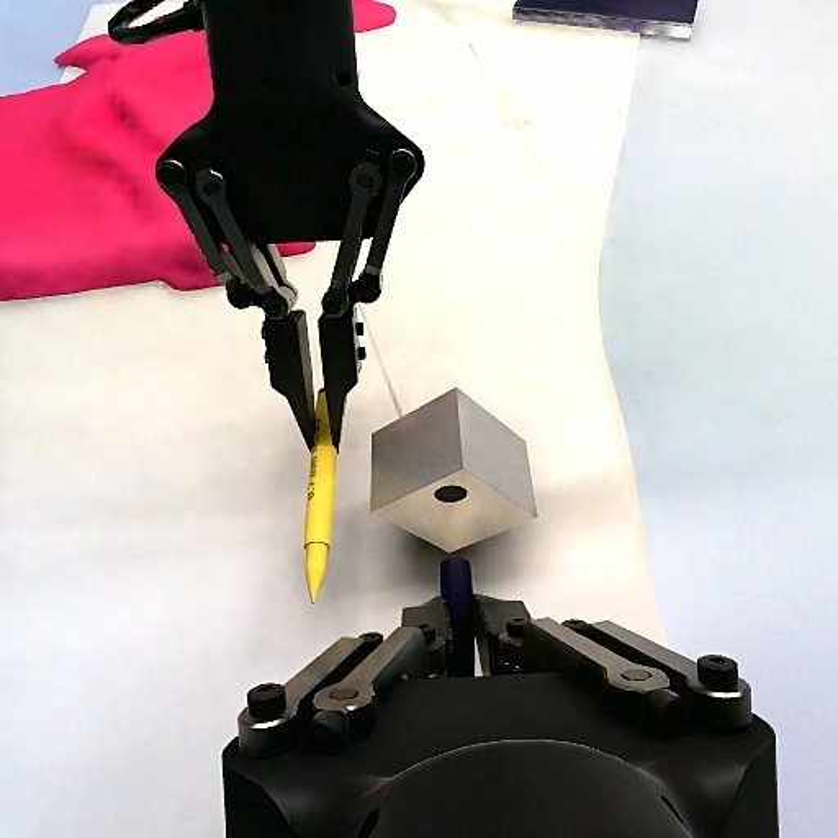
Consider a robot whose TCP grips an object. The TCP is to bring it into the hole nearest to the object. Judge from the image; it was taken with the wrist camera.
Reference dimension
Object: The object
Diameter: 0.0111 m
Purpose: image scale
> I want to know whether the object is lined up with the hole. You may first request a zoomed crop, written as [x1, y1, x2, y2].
[350, 460, 610, 720]
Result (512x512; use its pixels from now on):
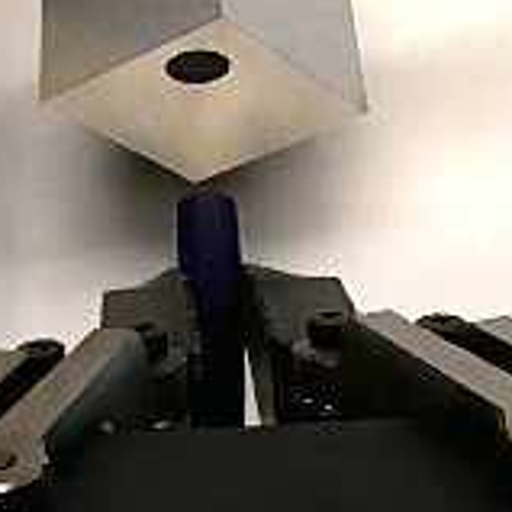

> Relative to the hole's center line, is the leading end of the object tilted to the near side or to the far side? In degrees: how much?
8° to the near side

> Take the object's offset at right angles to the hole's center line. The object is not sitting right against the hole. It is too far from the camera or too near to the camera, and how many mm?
Too far from the camera, by 3 mm.

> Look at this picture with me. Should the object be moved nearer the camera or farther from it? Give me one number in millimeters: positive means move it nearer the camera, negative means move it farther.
+3 mm
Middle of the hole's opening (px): (197, 67)
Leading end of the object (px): (205, 202)
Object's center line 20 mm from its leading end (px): (212, 319)
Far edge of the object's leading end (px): (205, 211)
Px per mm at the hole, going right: 5.4
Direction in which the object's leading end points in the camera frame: [-0.04, -0.87, 0.49]
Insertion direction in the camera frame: [-0.03, -0.79, 0.61]
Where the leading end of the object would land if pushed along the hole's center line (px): (196, 76)
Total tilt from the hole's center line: 8°
